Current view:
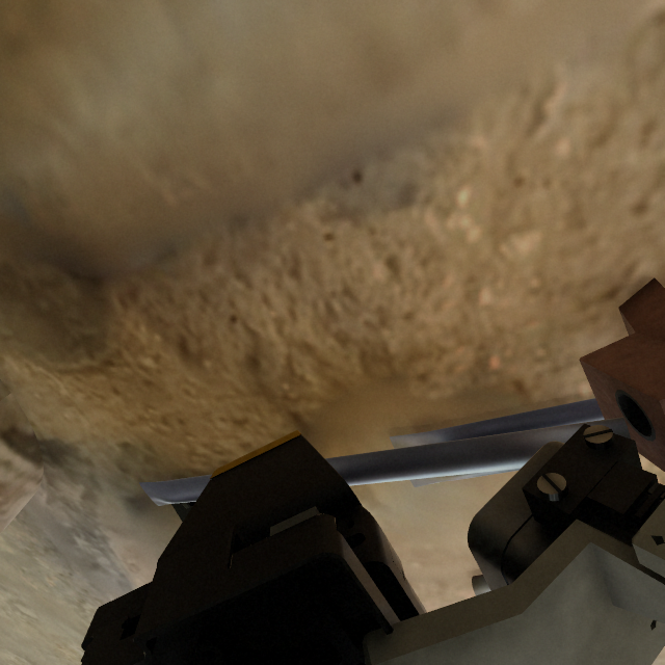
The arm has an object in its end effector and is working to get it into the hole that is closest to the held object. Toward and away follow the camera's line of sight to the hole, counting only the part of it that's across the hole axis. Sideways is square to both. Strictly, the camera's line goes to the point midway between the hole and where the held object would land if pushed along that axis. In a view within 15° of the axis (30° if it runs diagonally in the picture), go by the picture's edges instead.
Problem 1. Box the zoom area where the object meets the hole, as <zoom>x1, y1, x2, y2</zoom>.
<zoom>475, 360, 665, 550</zoom>
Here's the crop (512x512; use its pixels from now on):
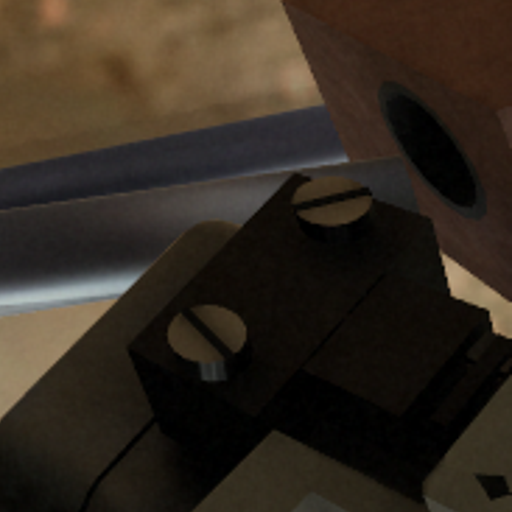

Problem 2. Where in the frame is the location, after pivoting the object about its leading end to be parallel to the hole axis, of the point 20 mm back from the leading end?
(240, 282)

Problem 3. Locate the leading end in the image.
(416, 207)

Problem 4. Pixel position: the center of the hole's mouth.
(429, 149)

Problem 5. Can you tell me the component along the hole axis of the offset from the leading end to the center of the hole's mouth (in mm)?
4.2 mm

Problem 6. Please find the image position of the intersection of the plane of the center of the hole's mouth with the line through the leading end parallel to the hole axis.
(454, 191)

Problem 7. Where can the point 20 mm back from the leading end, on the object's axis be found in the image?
(216, 231)

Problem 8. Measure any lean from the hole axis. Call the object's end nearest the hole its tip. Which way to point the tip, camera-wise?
Away from the camera.

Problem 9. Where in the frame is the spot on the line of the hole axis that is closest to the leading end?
(392, 165)

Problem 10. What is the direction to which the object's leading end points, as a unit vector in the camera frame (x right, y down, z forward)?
[0.85, -0.25, -0.47]

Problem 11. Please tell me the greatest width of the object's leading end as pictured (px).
112 px

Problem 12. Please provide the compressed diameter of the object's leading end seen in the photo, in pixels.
5 px

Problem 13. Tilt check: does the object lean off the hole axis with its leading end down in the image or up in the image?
down

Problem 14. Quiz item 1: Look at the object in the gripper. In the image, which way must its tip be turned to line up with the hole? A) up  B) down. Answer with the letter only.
A

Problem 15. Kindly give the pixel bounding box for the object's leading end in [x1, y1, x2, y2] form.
[400, 154, 434, 261]
